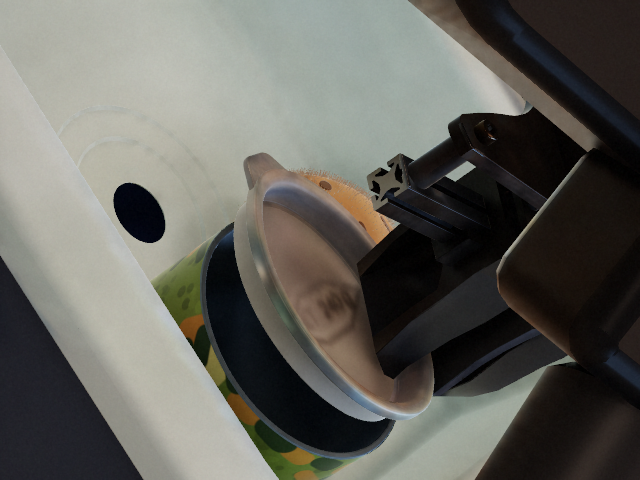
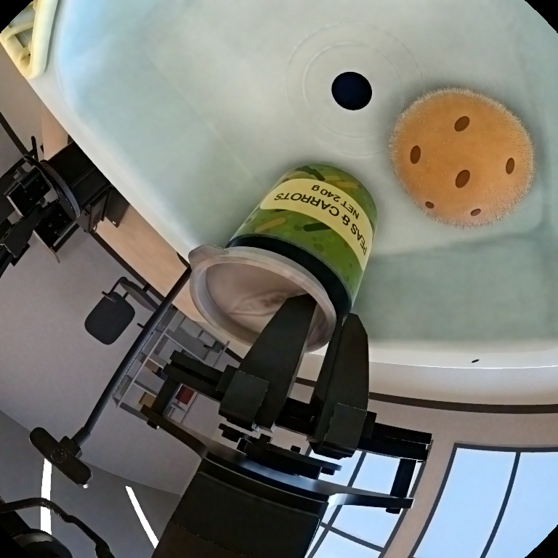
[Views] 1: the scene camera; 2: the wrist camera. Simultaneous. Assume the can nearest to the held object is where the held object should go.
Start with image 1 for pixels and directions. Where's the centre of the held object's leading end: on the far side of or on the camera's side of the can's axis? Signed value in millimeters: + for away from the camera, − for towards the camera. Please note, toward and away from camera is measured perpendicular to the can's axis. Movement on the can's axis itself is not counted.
-3.6
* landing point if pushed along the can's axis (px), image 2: (274, 282)
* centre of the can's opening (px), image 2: (284, 286)
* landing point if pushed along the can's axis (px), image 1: (288, 327)
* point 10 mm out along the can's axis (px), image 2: (274, 304)
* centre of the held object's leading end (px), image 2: (264, 298)
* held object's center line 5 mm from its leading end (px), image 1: (331, 299)
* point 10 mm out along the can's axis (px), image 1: (332, 316)
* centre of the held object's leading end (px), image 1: (315, 310)
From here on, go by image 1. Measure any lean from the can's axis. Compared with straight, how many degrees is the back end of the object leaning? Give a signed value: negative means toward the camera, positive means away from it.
+13.0°
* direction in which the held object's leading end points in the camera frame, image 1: [-0.76, 0.52, 0.39]
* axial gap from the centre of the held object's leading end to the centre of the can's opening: 9.5 mm
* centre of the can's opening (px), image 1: (304, 335)
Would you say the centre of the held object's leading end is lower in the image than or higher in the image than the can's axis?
higher
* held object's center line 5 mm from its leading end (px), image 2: (261, 307)
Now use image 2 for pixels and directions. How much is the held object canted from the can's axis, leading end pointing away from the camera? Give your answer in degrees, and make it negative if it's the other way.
10.9
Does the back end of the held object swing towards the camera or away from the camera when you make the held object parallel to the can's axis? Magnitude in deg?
away, 10.9°
